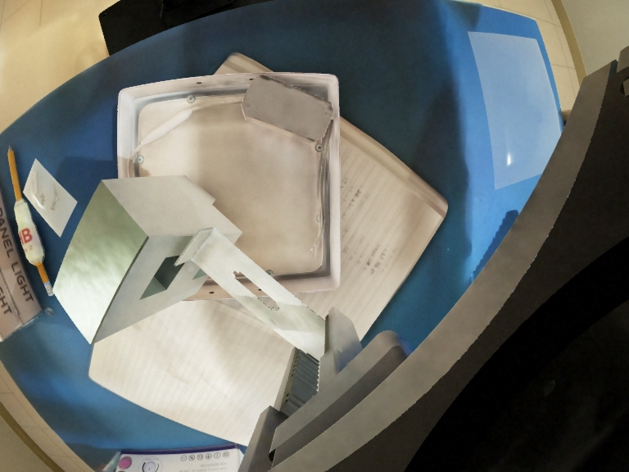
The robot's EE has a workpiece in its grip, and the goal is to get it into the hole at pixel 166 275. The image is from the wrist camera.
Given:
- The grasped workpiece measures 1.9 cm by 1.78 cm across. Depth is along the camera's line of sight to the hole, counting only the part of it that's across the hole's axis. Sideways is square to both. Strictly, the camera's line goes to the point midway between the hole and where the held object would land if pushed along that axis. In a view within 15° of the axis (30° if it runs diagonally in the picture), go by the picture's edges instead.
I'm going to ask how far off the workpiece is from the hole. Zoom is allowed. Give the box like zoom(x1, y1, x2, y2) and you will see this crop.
zoom(110, 130, 350, 370)
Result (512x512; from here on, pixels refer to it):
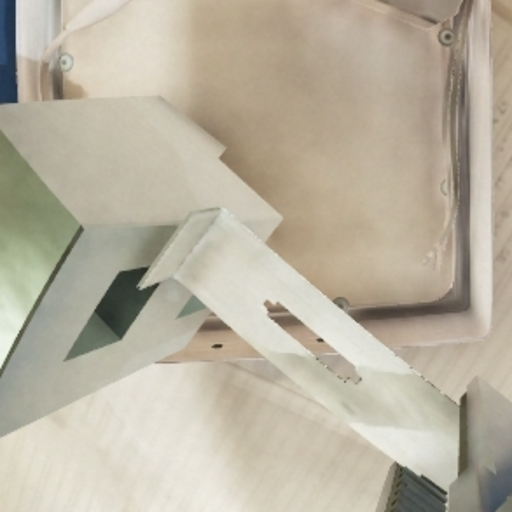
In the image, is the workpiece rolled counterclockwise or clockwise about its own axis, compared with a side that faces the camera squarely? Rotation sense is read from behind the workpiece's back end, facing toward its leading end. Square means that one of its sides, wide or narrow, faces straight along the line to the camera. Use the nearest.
counterclockwise
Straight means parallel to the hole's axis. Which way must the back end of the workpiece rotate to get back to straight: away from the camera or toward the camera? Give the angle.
Toward the camera, 5°
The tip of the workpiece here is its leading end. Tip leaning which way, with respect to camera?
Toward the camera.
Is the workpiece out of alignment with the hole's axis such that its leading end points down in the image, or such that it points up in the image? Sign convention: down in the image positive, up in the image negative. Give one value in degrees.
2
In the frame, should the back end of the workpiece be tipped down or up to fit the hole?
down
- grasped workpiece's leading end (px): [180, 245]
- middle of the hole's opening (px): [120, 309]
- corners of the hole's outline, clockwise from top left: [119, 271], [175, 261], [121, 340], [62, 362]
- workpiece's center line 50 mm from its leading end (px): [371, 408]
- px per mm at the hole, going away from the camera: 1.5
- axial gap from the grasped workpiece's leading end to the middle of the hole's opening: 2 mm
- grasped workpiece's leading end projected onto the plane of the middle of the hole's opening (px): [173, 238]
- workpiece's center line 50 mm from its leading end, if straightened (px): [369, 414]
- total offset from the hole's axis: 19 mm
